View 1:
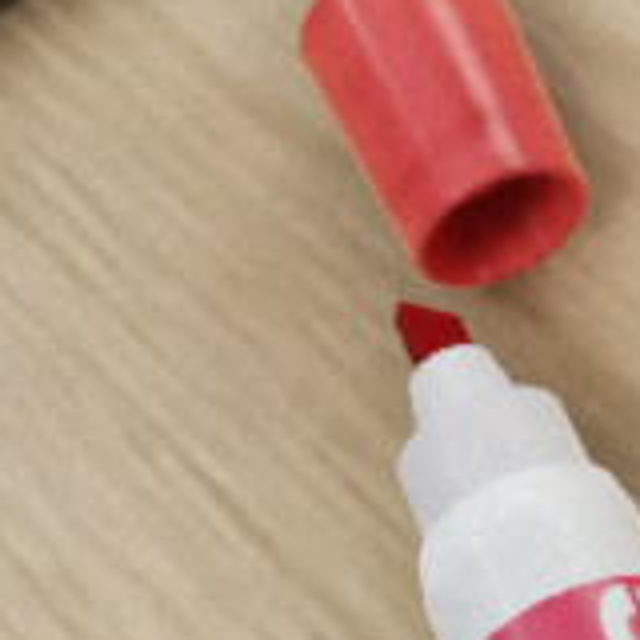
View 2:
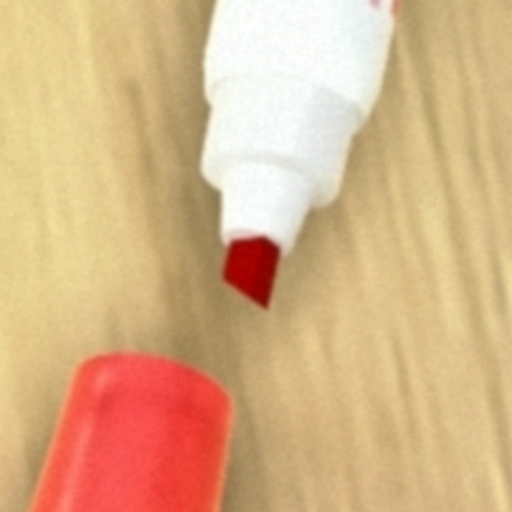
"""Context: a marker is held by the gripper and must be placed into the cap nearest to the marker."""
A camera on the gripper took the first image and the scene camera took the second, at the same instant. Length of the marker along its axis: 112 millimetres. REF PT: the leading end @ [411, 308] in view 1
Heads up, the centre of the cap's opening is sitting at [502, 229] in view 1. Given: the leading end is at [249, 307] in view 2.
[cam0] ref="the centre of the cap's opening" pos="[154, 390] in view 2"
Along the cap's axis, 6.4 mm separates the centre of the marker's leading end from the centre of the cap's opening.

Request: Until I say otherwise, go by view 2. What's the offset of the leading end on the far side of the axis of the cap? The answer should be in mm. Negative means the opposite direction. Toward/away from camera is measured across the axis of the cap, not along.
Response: -8.3
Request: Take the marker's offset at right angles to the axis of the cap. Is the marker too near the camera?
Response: Yes
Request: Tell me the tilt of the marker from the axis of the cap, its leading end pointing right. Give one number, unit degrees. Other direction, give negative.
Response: 0
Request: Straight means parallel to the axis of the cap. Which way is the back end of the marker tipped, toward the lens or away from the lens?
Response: Toward the lens
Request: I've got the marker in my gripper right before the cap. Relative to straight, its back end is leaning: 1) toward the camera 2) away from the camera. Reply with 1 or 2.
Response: 1
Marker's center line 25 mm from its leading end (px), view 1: [531, 580]
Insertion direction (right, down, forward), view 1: [-0.40, -0.74, 0.55]
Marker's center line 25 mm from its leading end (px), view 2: [301, 62]
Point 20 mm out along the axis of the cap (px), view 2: [197, 201]
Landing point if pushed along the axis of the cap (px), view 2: [235, 370]
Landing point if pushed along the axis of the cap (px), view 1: [381, 243]
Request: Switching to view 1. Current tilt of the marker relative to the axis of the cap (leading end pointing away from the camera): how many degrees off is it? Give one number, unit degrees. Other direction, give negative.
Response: 3
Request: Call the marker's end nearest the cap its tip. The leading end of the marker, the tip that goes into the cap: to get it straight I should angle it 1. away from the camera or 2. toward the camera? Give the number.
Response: 2
